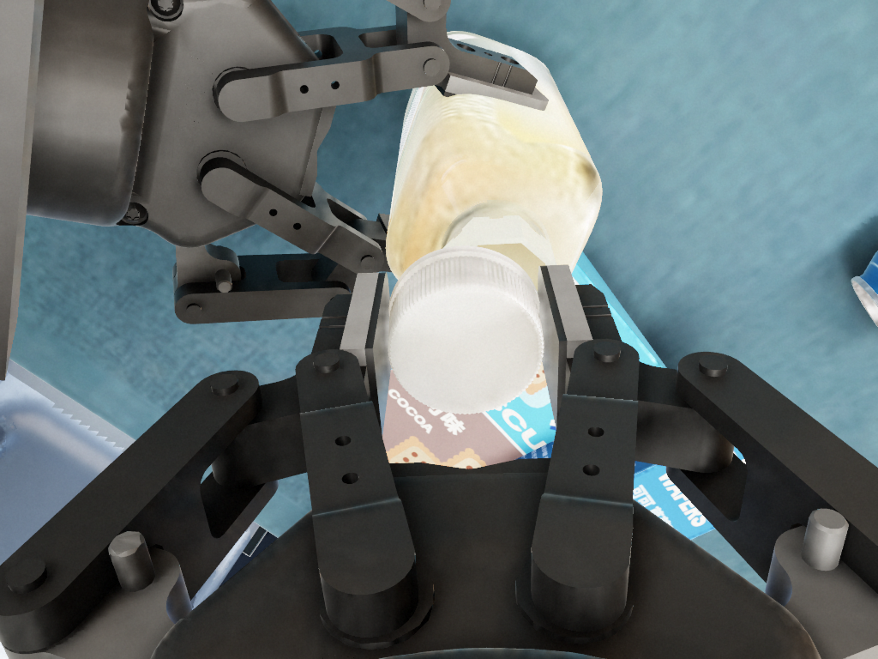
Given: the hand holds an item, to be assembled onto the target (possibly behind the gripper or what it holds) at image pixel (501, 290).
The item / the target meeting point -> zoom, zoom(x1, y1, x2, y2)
zoom(330, 120, 620, 410)
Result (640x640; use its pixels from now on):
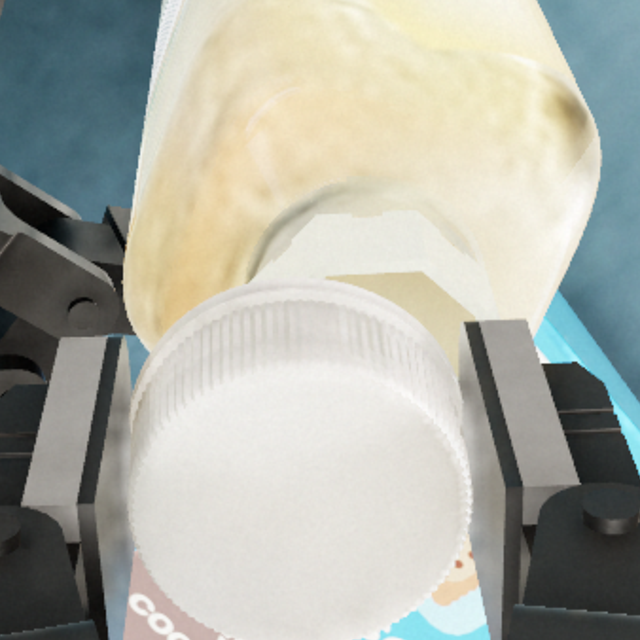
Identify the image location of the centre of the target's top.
[377, 375]
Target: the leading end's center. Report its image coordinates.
[295, 427]
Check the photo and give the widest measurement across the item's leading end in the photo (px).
334 px
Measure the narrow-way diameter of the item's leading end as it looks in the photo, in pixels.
287 px
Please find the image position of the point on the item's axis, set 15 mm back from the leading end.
[299, 501]
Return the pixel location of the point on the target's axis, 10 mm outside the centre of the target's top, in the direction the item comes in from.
[383, 416]
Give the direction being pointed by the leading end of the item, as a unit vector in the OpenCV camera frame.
[0.00, -0.52, 0.85]
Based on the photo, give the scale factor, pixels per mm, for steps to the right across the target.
8.6
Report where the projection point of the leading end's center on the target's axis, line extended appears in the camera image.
[386, 435]
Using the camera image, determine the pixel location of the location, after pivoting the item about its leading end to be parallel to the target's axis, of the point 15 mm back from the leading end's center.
[299, 499]
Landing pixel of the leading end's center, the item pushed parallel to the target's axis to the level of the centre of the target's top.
[292, 367]
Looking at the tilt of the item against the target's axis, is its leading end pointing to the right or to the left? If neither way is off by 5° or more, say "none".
none
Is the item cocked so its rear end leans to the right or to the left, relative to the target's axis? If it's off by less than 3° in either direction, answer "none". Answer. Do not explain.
none
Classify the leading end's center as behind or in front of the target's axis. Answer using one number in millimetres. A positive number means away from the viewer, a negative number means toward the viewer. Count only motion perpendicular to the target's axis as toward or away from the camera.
-2.2
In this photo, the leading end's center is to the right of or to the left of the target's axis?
left
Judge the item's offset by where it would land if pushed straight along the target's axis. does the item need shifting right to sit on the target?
yes
